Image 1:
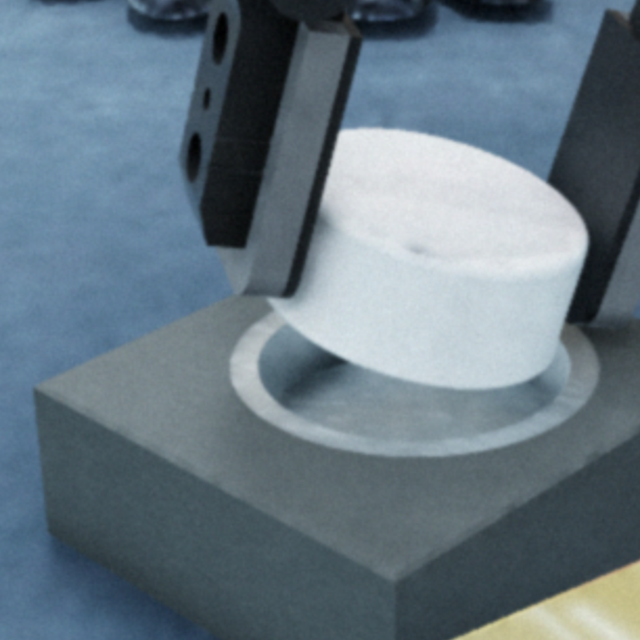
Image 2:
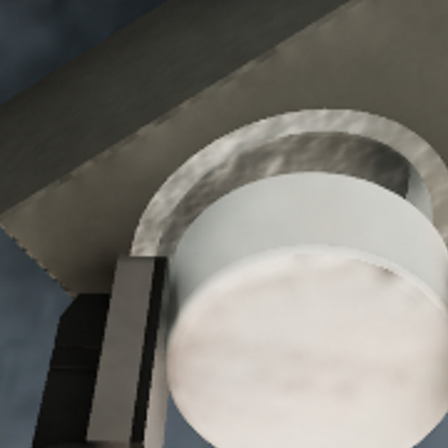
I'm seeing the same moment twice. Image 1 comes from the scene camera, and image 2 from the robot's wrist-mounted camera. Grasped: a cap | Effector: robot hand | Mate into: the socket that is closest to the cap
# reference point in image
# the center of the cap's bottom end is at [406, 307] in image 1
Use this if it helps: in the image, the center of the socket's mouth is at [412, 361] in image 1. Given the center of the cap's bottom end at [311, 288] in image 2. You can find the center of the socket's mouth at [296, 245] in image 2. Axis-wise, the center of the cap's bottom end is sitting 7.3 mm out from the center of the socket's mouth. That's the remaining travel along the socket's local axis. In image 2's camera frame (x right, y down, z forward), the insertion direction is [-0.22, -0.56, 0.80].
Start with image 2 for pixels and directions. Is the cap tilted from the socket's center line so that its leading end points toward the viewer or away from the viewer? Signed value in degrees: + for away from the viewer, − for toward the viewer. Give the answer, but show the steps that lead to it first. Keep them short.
If it were straight, the cap would be seen about 47° from end-on
It's seen about 39° from end-on
Its rear end leans 47 - 39 = 8° toward the viewer, so its leading end points away from the viewer
Answer: 8
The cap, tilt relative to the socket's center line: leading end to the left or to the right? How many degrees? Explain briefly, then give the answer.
Leading end at [311, 288]
10 mm back along its center line: [312, 335]
If it were straight, that would be at [330, 339]
The difference has a component of 15.8 px to the left
At about 7.33 px/mm, that's 15.8 / 7.33 = 2.2 mm
Its rear end leans asin(2.2 / 10) = 13° that way, so its leading end points to the right
Answer: Right, 13°
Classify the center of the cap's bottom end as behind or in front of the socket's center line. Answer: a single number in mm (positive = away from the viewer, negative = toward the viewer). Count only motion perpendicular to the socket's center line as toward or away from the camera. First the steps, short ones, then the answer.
Image 2: leading end at [311, 288], socket at [296, 245]
Image 1: leading end at [406, 307], socket at [412, 361]
Let g be the gap along the axis, d the offset away from image 2's camera, and s the offset to the right in image 2
s ≈ -0.3 mm
In image 2 it looks 6.4 mm out along the axis: 0.7 g + 0.71 d = 6.4
In image 1 it looks -0.8 mm across the axis (right is positive): -0.57 d - 0.82 s = -0.8
Solving: g = 7.3 mm, d = 1.8 mm
Answer: 1.8
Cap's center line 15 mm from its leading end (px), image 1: [437, 208]
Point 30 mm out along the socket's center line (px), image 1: [412, 154]
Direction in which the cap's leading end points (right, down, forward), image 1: [-0.21, 0.85, 0.48]
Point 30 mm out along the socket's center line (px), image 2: [356, 400]
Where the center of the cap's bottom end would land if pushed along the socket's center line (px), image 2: [297, 254]
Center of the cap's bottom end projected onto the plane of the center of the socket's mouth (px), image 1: [406, 355]
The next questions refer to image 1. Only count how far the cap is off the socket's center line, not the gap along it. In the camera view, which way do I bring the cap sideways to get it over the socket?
To the right
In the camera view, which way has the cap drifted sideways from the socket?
To the left
